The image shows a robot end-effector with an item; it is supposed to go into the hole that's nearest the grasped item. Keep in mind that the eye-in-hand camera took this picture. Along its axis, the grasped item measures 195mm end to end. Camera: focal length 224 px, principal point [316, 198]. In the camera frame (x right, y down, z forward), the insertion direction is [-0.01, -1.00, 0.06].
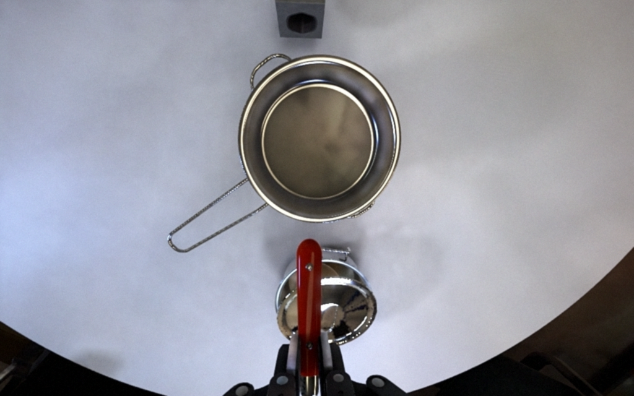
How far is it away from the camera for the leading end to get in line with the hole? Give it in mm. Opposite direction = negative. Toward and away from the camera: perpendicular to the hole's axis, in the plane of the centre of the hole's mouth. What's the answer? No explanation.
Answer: -2.4
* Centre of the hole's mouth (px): [301, 23]
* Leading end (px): [309, 238]
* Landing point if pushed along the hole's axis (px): [307, 26]
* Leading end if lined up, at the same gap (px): [303, 239]
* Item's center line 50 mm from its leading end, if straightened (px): [309, 313]
